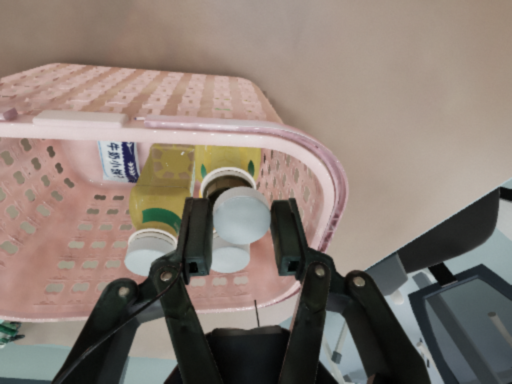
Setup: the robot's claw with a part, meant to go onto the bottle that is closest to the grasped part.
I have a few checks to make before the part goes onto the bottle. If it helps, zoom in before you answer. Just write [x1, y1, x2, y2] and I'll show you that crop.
[200, 160, 310, 270]
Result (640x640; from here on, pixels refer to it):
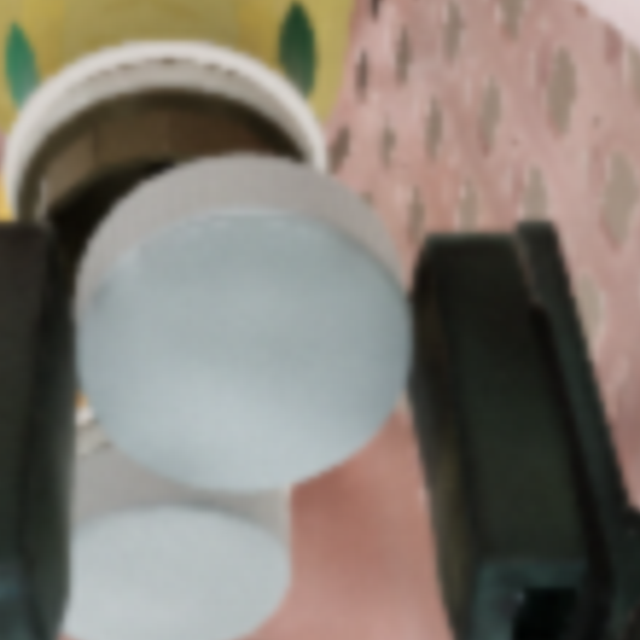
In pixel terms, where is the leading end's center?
[241, 300]
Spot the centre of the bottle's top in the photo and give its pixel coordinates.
[170, 257]
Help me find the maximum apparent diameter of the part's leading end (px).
328
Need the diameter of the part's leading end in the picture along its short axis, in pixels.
279
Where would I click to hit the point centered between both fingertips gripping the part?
[241, 265]
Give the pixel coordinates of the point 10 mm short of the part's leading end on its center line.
[245, 347]
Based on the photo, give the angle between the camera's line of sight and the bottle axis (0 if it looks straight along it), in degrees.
42
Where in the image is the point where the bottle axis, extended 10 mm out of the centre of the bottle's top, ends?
[172, 314]
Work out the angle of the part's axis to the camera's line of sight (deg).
32
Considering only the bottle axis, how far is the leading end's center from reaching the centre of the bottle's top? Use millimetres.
9 mm
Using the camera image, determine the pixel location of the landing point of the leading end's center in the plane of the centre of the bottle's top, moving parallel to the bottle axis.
[237, 252]
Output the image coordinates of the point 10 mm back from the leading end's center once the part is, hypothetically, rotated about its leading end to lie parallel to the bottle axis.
[246, 362]
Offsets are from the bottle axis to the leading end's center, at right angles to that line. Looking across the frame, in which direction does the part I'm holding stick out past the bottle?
To the right.
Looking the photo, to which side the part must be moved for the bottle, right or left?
Left
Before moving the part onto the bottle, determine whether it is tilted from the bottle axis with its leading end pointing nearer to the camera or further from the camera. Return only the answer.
Further
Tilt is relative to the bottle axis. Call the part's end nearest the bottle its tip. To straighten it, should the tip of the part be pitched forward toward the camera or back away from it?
The tip should be pitched forward toward the camera.
